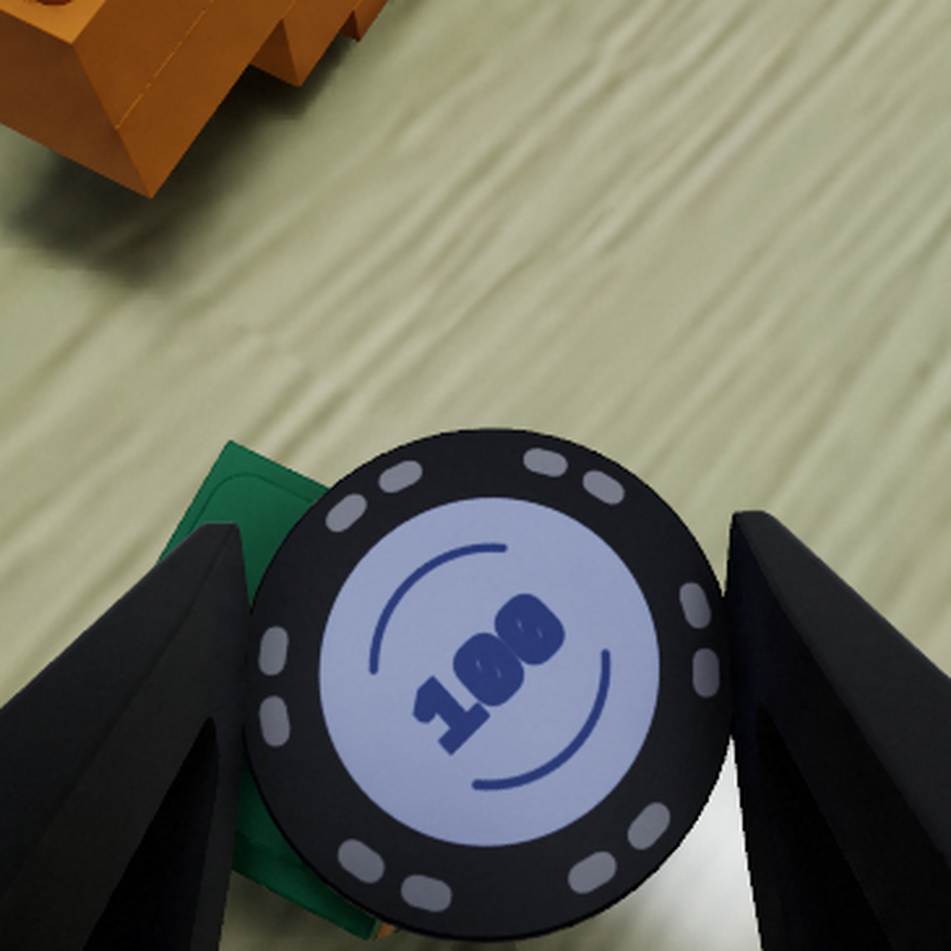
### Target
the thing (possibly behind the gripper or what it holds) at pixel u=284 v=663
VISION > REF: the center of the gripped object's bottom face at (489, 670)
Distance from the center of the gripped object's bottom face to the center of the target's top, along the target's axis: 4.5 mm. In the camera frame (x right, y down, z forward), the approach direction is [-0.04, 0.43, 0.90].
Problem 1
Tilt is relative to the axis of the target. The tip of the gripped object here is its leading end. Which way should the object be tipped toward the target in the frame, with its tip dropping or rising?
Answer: rising
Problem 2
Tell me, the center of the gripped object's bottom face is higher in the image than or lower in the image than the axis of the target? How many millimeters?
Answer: lower, 1.1 mm
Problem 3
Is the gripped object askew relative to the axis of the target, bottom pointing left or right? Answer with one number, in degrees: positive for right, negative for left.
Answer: 0
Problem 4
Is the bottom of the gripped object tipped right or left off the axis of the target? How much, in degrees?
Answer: 0°
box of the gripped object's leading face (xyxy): [242, 439, 731, 944]
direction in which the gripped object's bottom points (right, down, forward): [-0.04, 0.50, 0.86]
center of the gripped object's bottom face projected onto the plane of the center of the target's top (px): (490, 678)
